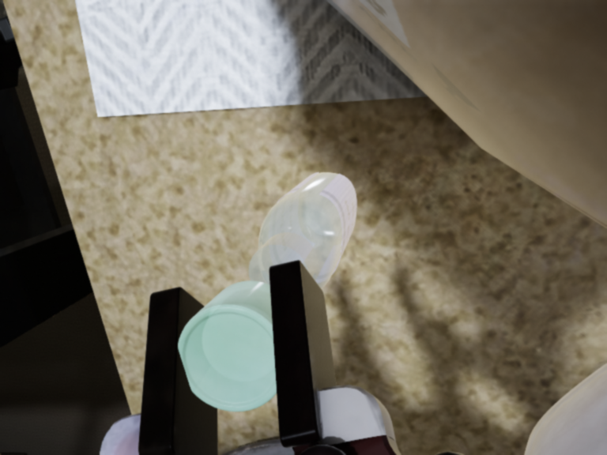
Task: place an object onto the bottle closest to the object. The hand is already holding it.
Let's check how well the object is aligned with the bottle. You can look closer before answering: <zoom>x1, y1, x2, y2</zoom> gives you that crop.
<zoom>160, 220, 390, 450</zoom>
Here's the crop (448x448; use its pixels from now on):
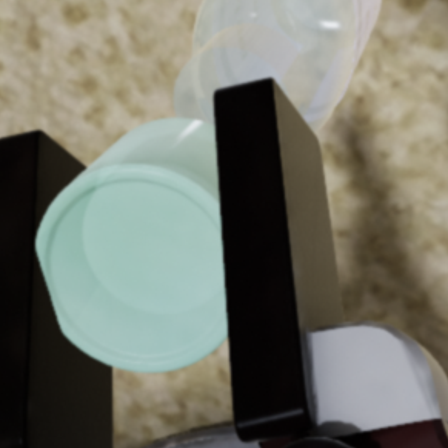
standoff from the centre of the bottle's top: 22.9 mm
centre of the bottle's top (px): [231, 104]
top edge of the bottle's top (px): [230, 46]
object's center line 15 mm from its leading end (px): [151, 251]
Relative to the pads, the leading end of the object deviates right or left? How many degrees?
0°
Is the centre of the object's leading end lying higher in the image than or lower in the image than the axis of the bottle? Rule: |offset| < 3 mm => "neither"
lower
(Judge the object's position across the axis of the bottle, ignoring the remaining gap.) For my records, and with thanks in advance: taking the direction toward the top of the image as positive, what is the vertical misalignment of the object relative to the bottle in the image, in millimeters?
-5.4 mm
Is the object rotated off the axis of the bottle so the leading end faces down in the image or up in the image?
down
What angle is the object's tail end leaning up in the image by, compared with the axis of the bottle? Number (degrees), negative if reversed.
7
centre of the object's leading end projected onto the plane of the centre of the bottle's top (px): [229, 136]
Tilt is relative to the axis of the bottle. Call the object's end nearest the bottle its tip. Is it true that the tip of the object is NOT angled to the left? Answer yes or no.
no
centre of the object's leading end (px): [182, 204]
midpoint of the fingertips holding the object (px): [156, 148]
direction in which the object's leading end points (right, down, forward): [0.13, -0.16, 0.98]
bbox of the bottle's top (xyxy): [172, 46, 290, 161]
